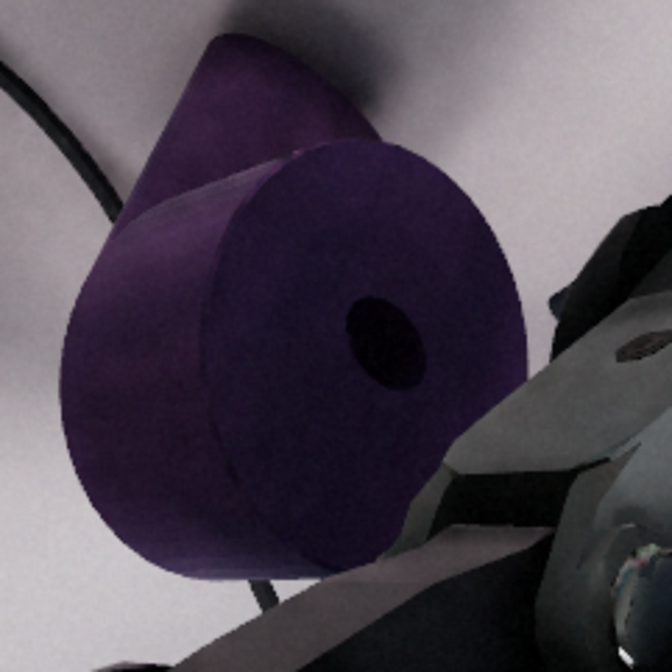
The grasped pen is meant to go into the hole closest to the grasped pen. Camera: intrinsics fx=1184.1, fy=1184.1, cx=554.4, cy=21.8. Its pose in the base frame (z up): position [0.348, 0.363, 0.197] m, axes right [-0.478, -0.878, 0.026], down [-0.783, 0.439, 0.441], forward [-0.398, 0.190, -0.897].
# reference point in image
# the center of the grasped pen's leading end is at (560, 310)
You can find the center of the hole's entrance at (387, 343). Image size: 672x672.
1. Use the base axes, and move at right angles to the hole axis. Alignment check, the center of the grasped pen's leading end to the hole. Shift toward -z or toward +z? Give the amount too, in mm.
6 mm +z
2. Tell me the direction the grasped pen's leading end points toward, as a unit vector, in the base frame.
[-0.15, 0.86, -0.49]
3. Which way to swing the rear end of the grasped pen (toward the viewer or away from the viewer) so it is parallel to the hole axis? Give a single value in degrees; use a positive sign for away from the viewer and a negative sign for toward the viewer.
5
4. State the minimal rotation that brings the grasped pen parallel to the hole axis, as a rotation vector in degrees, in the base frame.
[4, -1, -2]
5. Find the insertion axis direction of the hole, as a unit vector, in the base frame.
[-0.11, 0.90, -0.42]
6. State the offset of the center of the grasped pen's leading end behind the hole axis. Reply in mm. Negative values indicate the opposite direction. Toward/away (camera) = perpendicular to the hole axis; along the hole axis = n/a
9
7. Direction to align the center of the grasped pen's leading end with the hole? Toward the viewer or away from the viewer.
Toward
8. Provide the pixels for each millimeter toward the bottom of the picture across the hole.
8.0
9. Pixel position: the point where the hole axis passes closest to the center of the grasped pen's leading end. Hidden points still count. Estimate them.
(510, 318)
